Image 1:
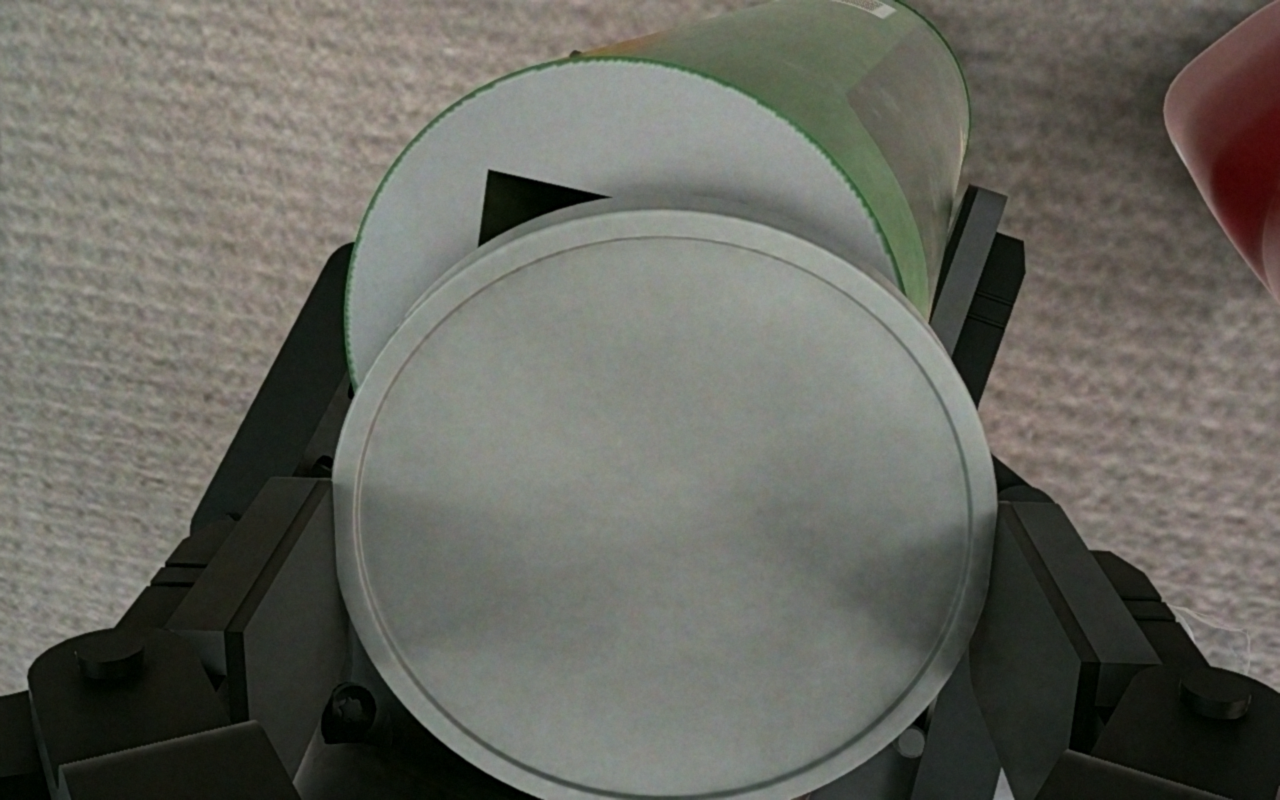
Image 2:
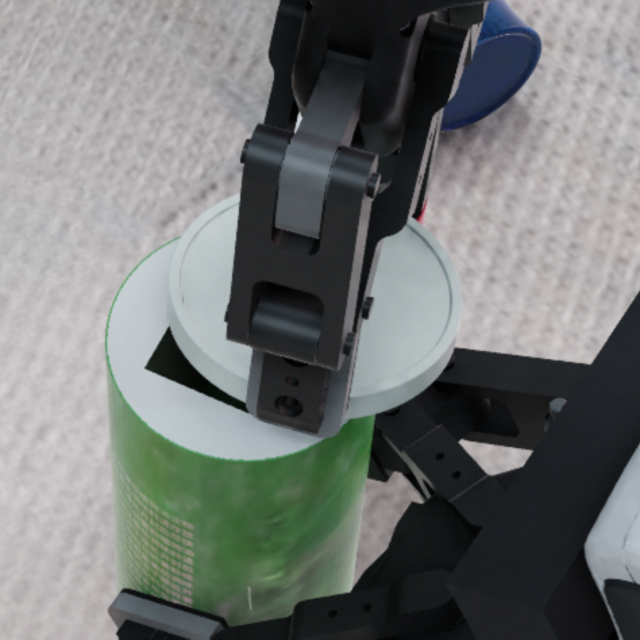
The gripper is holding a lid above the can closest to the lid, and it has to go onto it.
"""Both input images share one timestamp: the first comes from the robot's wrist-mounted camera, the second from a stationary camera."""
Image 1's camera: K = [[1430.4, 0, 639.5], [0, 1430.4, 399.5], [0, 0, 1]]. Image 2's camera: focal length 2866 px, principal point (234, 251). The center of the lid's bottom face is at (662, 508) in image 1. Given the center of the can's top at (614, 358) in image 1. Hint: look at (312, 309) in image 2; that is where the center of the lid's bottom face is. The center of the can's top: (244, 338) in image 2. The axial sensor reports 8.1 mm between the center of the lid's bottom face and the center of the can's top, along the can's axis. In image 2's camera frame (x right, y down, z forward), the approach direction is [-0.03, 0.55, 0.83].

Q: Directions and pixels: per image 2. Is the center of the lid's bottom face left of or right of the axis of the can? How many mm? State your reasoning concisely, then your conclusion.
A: Leading end at (312, 309), can at (244, 338)
Gap along the axis ≈ 8.1 mm
Pushed straight on, it lands at (310, 328)
Its miss has a component of 64.8 px right
Scale that way ≈ 4.23 px/mm
Offset = 64.8 / 4.23 = 15.3 mm
Answer: right, 15.3 mm
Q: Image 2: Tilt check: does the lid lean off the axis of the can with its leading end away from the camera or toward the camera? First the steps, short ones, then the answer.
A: Leading end at (312, 309)
10 mm back along its center line: (317, 280)
If it were straight, that would be at (314, 286)
The difference has a component of 7.1 px away from the camera
At about 3.62 px/mm, that's 7.1 / 3.62 = 2.0 mm
Its tail end leans asin(2.0 / 10) = 12° that way, so its leading end points toward the camera
Answer: toward
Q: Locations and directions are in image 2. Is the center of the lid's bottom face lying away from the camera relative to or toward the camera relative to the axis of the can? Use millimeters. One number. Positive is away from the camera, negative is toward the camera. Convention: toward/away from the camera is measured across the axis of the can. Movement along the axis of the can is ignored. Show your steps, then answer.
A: Image 2: leading end at (312, 309), can at (244, 338)
Image 1: leading end at (662, 508), can at (614, 358)
Let g be the gap along the axis, d the offset away from image 2's camera, and s the offset to the right in image 2
s ≈ 15.3 mm
In image 2 it looks 7.8 mm out along the axis: 0.53 g + 0.85 d - 0.02 s = 7.8
In image 1 it looks 8.7 mm out along the axis: 0.38 g - 0.72 d + 0.58 s = 8.7
Solving: g = 8.1 mm, d = 4.5 mm
Answer: +4.5
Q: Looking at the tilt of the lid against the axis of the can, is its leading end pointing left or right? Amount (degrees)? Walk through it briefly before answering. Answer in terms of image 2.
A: Leading end at (312, 309)
10 mm back along its center line: (317, 280)
If it were straight, that would be at (314, 286)
The difference has a component of 2.1 px right
At about 4.31 px/mm, that's 2.1 / 4.31 = 0.5 mm
Its tail end leans asin(0.5 / 10) = 3° that way, so its leading end points left
Answer: left, 3 degrees
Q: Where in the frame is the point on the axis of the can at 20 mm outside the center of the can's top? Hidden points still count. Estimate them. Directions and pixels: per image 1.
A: (563, 415)
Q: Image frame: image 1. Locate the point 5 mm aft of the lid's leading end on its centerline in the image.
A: (661, 527)
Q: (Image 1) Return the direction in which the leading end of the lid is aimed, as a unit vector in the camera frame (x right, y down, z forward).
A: [0.04, -0.33, 0.94]
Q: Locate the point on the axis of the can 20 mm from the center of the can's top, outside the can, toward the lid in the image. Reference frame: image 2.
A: (247, 293)
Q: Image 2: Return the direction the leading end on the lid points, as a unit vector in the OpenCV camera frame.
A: [-0.09, 0.70, 0.71]
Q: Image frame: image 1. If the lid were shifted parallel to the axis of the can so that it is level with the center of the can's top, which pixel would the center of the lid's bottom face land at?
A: (678, 481)
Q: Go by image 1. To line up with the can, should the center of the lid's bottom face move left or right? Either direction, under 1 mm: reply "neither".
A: left
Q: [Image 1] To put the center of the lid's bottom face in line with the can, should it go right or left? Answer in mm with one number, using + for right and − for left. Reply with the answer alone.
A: -7.5
